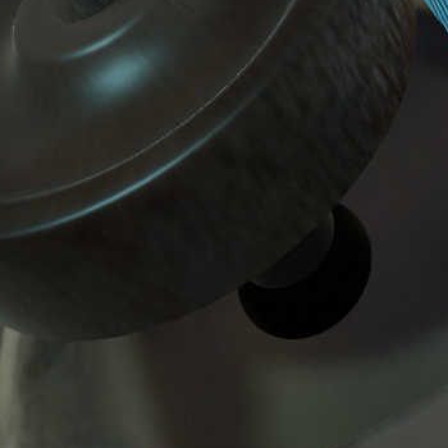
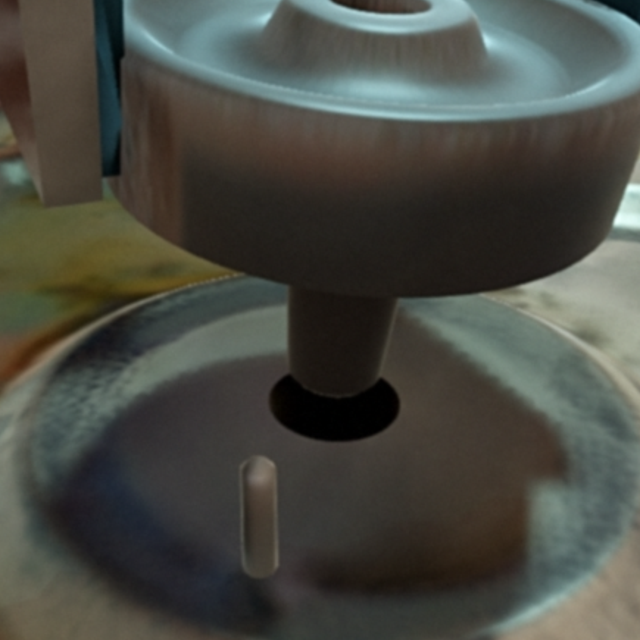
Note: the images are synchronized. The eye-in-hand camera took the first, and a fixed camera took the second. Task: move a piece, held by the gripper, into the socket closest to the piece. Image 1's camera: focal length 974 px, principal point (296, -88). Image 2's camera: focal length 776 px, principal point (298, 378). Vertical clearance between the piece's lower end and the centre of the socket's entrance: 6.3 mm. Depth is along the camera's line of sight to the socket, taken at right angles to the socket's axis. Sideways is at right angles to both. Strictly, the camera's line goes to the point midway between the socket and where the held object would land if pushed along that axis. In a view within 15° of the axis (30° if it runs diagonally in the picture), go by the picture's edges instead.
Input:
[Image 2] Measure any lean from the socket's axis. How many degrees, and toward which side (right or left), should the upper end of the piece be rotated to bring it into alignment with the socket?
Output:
4° to the left

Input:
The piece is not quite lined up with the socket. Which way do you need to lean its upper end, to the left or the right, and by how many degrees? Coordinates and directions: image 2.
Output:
To the left, 4°

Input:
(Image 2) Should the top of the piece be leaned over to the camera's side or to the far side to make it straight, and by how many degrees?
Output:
To the far side, 5 degrees.
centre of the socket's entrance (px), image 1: (303, 265)
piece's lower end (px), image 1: (289, 243)
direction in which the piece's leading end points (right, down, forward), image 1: [0.41, 0.73, 0.55]
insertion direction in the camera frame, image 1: [0.37, 0.67, 0.64]
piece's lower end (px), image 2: (333, 369)
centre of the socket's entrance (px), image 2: (334, 400)
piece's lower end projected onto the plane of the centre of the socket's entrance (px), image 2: (332, 401)
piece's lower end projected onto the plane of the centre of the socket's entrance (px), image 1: (305, 263)

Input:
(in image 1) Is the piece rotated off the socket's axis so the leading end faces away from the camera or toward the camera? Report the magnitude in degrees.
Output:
6 degrees toward

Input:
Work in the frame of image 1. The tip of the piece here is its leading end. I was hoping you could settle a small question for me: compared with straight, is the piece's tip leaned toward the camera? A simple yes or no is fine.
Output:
Yes
